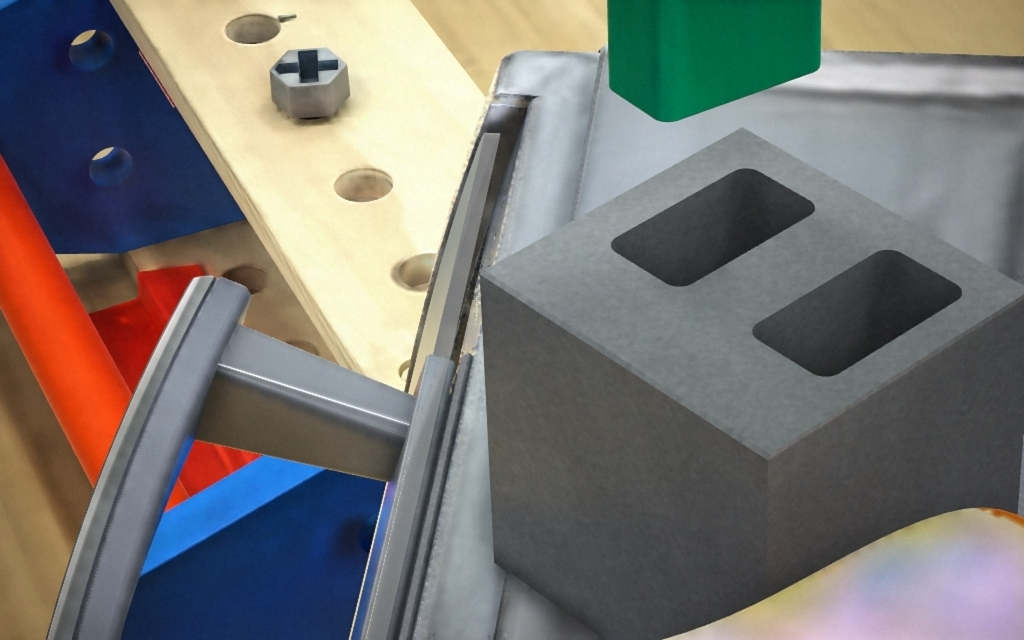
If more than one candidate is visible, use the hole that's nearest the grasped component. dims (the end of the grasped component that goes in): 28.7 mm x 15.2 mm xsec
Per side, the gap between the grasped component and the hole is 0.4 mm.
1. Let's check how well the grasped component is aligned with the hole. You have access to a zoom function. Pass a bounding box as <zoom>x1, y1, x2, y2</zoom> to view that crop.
<zoom>530, 0, 920, 390</zoom>
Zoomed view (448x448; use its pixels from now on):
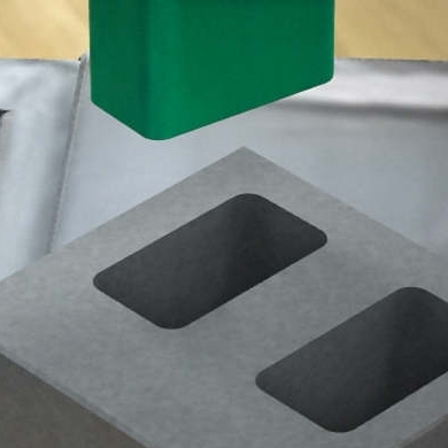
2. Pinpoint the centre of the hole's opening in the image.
[210, 259]
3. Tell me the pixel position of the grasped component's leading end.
[212, 88]
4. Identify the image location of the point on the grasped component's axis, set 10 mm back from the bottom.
[212, 16]
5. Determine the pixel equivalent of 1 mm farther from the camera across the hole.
4.6
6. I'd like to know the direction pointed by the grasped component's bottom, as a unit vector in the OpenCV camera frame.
[0.03, 0.85, 0.53]
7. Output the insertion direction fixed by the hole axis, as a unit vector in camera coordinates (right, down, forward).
[0.03, 0.80, 0.60]
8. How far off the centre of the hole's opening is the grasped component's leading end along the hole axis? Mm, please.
26 mm
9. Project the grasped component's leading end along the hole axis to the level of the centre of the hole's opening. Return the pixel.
[212, 259]
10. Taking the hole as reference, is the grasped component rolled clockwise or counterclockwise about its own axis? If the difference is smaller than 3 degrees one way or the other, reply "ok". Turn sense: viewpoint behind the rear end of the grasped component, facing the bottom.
clockwise
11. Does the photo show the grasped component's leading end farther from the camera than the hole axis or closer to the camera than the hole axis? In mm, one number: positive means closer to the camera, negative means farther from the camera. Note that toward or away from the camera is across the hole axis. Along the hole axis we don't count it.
0
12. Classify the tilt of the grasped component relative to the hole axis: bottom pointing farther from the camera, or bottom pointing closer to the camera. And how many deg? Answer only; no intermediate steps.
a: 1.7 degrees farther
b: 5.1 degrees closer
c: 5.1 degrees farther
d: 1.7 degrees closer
b
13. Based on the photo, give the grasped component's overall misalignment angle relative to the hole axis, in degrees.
5.1 degrees
